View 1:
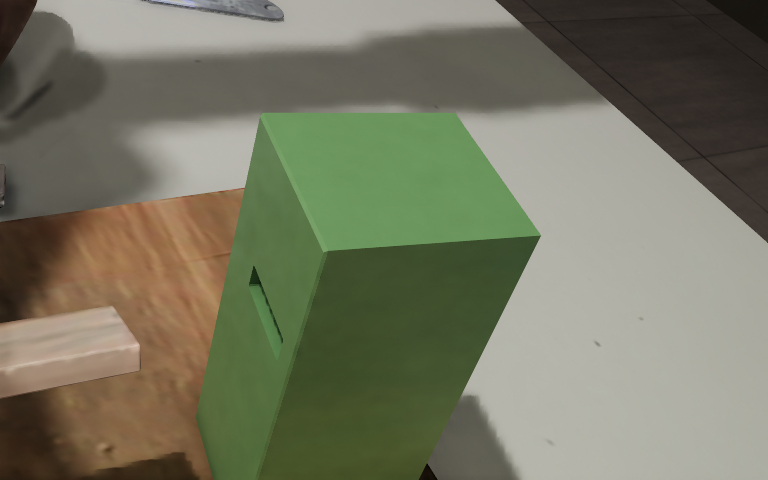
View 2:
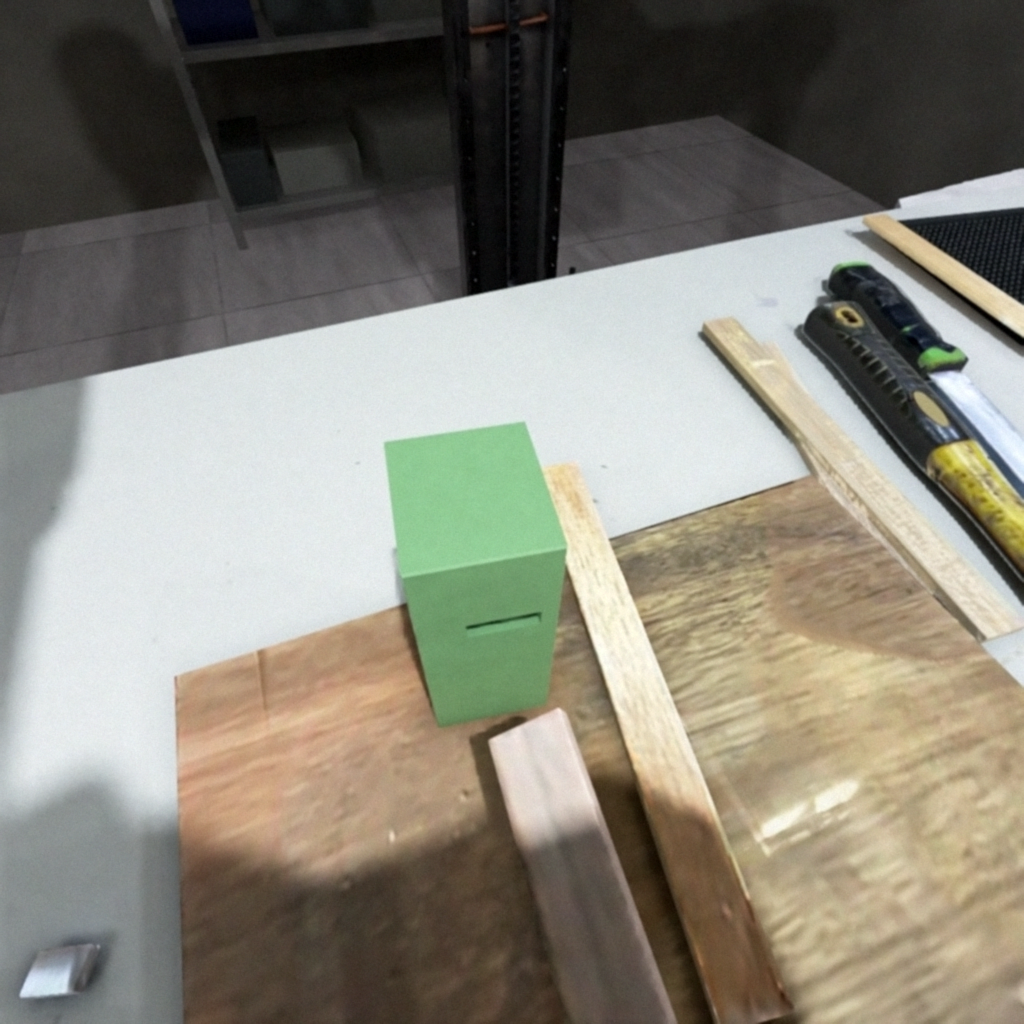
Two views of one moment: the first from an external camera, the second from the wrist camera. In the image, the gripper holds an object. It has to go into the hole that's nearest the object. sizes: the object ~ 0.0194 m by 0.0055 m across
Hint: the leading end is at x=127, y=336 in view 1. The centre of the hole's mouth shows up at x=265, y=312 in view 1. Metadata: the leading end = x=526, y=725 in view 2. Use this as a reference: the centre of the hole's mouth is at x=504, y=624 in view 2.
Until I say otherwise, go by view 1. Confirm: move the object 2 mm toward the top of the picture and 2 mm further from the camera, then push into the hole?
No. That move goes the wrong way. Tilt the object's tail end 4° toward the top of the picture, pivoting on its leading end. Turn it 25° clockwise, as seen from its tail end. Move the object 2 mm toward the top of the picture and 2 mm nearer to the camera. Then slide it straight in.
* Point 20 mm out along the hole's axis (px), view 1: x=162, y=322
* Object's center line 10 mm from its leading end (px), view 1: x=70, y=346
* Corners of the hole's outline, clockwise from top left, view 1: x=253, y=264, x=283, y=340, x=277, y=362, x=248, y=286
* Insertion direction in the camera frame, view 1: [0.89, -0.06, 0.44]
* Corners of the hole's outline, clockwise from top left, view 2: x=465, y=626, x=541, y=611, x=540, y=623, x=466, y=637
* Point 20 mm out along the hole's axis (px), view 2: x=521, y=696
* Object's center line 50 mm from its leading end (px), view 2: x=605, y=977
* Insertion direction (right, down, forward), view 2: [-0.22, -0.76, 0.62]
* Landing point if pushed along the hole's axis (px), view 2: x=504, y=630
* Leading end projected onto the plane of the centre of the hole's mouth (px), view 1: x=262, y=322
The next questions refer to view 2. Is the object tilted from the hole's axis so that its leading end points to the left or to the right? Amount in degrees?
Left, 4°
